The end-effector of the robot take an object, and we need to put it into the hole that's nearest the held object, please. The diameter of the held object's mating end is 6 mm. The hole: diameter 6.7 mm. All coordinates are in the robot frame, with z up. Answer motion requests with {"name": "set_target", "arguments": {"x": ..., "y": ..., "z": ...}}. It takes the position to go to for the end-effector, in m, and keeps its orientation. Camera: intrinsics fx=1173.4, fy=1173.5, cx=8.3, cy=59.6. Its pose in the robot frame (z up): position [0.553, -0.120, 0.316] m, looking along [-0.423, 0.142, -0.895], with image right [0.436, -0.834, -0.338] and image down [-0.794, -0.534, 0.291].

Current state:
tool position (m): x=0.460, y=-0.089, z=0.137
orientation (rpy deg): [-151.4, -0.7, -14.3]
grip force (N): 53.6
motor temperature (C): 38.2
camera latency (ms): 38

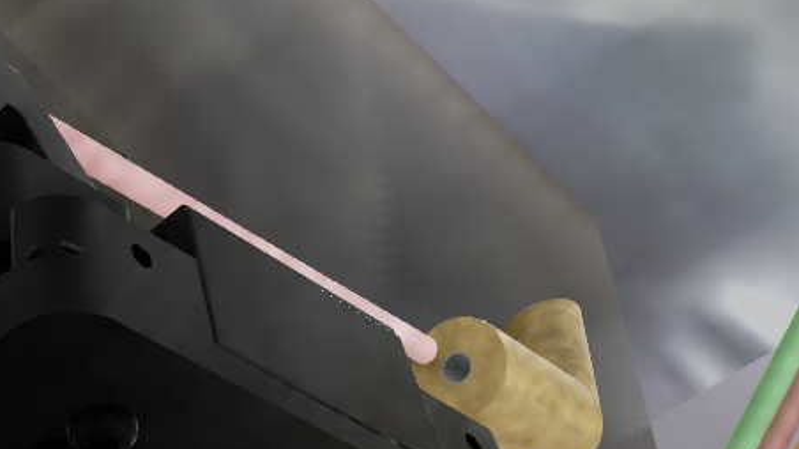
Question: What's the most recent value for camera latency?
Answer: 38 ms
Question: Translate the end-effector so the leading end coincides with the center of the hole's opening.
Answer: {"name": "set_target", "arguments": {"x": 0.457, "y": -0.099, "z": 0.130}}
